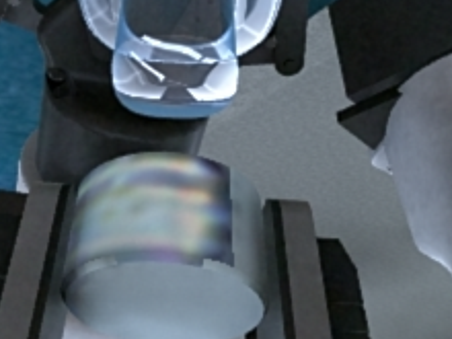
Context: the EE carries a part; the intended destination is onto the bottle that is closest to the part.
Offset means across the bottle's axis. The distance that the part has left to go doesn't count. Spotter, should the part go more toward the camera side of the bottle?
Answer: Yes
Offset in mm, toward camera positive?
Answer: -7 mm
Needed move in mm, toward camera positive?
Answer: 7 mm
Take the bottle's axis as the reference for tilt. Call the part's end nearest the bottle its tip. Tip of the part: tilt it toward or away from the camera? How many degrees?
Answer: Toward, 3°
